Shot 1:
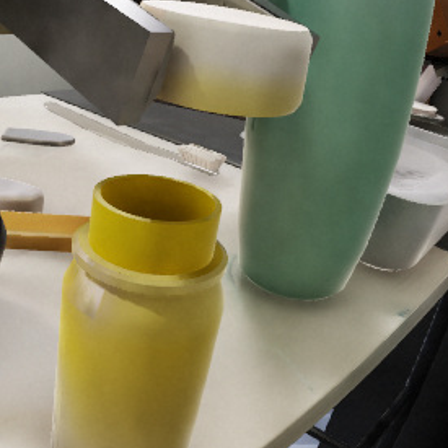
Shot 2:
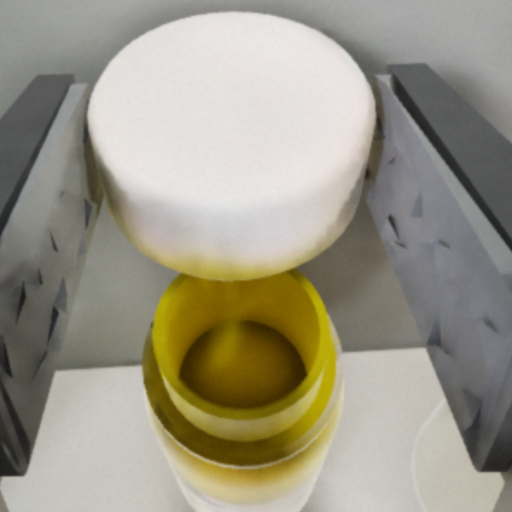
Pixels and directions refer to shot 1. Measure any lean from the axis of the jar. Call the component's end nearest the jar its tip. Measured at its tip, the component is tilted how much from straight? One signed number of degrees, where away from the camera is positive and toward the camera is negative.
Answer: +2°
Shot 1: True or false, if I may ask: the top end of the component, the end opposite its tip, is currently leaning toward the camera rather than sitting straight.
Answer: True
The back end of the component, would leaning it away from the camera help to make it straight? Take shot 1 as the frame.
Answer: Yes
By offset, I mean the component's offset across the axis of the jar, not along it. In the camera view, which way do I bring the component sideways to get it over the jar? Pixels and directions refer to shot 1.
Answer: To the left
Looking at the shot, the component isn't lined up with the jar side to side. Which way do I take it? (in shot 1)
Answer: Left
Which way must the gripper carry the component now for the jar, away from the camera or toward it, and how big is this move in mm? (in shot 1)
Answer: Away from the camera, 6 mm.
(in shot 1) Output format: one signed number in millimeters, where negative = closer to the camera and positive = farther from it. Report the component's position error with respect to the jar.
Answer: -6
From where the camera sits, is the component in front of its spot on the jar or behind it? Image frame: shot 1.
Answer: in front
